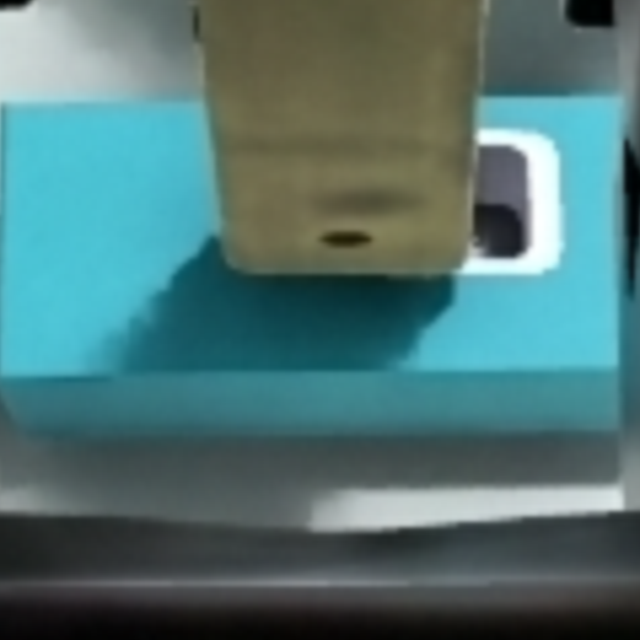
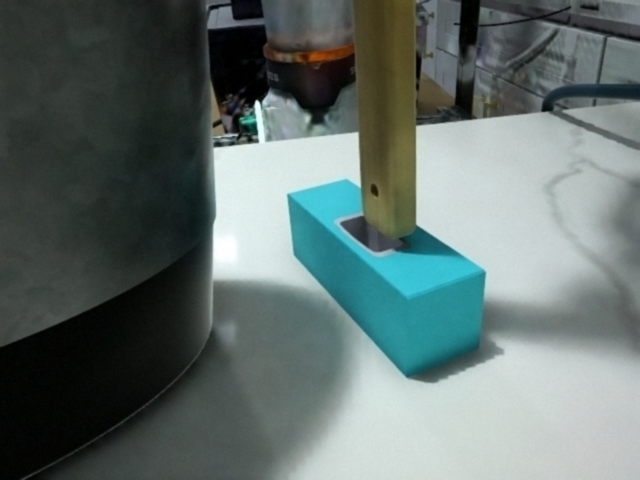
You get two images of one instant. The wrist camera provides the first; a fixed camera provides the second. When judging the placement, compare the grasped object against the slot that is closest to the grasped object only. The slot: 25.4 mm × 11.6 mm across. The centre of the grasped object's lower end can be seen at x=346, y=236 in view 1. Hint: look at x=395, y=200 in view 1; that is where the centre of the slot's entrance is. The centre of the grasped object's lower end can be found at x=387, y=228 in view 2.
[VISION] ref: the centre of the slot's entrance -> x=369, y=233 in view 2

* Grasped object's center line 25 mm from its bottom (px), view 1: x=345, y=159
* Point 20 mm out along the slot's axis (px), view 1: x=394, y=142
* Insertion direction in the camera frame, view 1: [0.01, 0.37, 0.93]
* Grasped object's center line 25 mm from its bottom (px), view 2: x=384, y=155
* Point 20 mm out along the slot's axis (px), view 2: x=367, y=176
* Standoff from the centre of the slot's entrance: 0.25 cm
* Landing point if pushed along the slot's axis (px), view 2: x=387, y=235
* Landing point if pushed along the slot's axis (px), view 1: x=347, y=243

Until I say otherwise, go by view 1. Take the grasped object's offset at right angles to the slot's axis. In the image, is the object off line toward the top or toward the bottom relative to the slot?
Toward the bottom

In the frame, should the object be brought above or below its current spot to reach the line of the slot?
Above

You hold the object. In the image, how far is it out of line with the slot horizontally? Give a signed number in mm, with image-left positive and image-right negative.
+4.5 mm

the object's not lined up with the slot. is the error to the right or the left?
to the left

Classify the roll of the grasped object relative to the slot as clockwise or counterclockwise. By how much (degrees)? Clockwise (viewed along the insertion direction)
1° clockwise

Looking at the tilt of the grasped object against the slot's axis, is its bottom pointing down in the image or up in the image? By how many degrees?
1° down
